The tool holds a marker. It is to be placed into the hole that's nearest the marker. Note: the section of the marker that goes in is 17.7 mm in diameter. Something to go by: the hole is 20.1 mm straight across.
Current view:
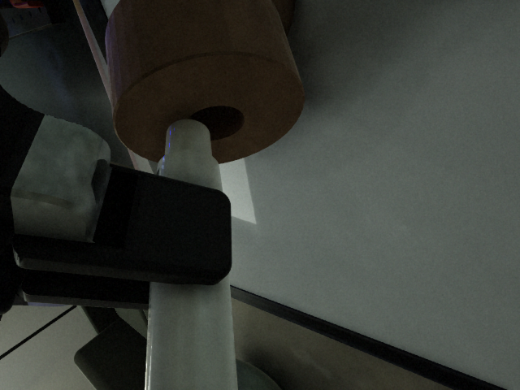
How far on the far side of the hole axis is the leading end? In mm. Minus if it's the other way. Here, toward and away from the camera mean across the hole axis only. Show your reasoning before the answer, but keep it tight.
Leading end at (188, 133), hole at (215, 124)
Gap along the axis ≈ 4.2 mm
Pushed straight in, it lands at (186, 121)
Its miss has a component of 7.5 px closer to the camera
Scale that way ≈ 1.73 px/mm
Offset = 7.5 / 1.73 = 4.3 mm
Final answer: -4.3
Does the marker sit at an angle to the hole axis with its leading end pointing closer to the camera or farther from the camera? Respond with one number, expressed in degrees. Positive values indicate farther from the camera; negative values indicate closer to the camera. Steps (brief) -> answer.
If it were straight, the marker would be seen about 58° from end-on
It's seen about 46° from end-on
Its tail end leans 58 - 46 = 12° closer to the camera, so its leading end points farther from the camera
Final answer: 12
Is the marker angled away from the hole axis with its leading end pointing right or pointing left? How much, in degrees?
6° right
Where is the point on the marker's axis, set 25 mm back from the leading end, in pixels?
(189, 201)
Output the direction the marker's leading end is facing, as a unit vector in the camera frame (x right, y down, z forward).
[-0.13, -0.84, 0.53]
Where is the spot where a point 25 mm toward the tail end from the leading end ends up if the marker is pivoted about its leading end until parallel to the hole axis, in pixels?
(202, 207)
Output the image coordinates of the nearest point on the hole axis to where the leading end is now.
(217, 135)
